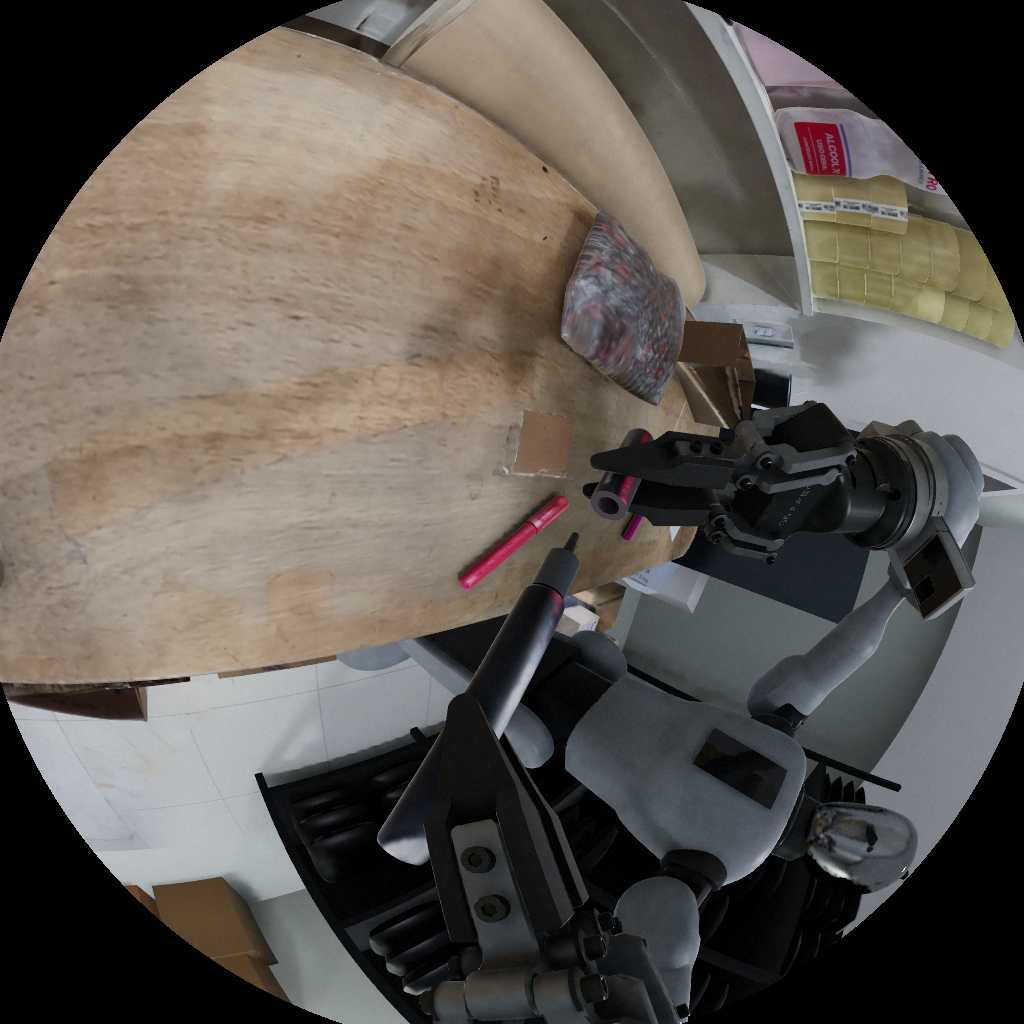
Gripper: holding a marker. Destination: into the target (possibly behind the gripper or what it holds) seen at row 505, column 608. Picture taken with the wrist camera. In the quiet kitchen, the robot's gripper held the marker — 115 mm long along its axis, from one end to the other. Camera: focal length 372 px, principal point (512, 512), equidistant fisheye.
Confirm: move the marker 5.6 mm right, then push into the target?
Not yet. Tilt the marker's back end 3° left and 4° to the far side, pivoting on its leading end. Then make that move, and slide it straight in.
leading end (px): (575, 534)
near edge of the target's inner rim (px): (612, 498)
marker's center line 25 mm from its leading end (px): (549, 588)
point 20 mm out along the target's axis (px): (589, 542)
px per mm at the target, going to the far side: 1.7
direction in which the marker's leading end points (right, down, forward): [0.44, -0.65, 0.62]
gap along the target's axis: 20.5 mm
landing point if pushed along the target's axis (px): (596, 497)
